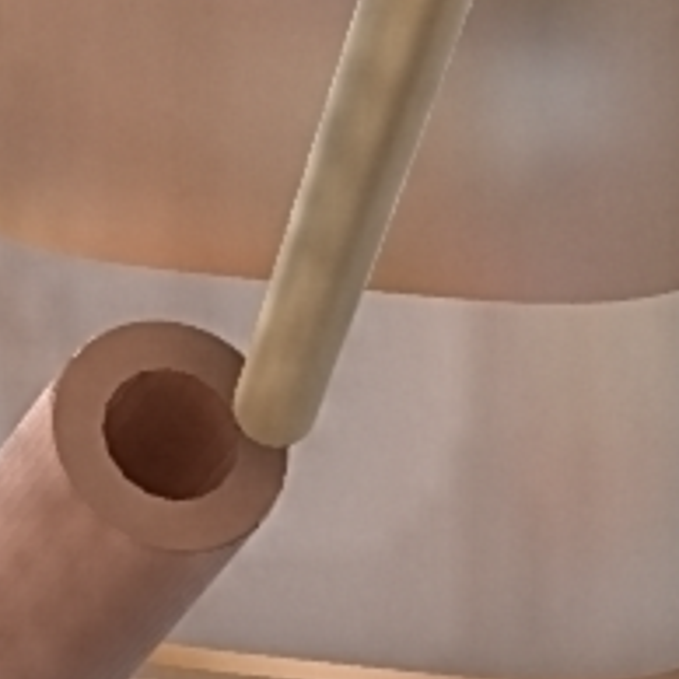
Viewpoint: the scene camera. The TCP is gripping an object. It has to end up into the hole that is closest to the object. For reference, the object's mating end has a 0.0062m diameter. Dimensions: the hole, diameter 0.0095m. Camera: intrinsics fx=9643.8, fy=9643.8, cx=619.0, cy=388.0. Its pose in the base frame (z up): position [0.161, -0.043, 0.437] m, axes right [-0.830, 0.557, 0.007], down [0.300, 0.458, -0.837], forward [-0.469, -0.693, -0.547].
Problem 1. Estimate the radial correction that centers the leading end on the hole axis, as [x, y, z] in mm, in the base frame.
[7.1, -1.0, 0.8]
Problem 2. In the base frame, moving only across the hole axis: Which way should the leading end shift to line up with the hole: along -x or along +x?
+x
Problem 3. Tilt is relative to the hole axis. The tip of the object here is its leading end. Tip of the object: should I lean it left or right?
Left.
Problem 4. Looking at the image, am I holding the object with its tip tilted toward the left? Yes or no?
No
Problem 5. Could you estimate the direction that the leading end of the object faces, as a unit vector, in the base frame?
[-0.16, -0.53, -0.83]
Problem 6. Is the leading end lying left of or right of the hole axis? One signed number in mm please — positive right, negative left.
7
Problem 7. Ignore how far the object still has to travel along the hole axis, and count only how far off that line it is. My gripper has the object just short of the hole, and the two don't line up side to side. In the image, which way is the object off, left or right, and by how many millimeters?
Right, 7 mm
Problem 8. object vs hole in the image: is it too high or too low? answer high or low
high
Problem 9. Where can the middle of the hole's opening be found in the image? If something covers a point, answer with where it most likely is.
(171,434)
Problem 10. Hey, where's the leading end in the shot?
(273,413)
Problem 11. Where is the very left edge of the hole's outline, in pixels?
(102,424)
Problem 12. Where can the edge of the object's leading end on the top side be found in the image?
(274,374)
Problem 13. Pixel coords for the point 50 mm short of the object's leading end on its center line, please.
(382,96)
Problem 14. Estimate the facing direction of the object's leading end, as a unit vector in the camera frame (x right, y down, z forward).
[-0.17, 0.40, 0.90]
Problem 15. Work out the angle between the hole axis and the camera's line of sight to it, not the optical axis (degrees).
29 degrees
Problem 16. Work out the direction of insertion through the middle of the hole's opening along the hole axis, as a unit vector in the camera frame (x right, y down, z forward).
[-0.35, 0.38, 0.86]
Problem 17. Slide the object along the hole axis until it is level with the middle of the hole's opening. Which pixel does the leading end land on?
(269,419)
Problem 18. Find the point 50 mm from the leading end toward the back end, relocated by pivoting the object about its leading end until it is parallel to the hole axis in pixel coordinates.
(522,111)
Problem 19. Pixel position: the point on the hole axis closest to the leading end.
(175,429)
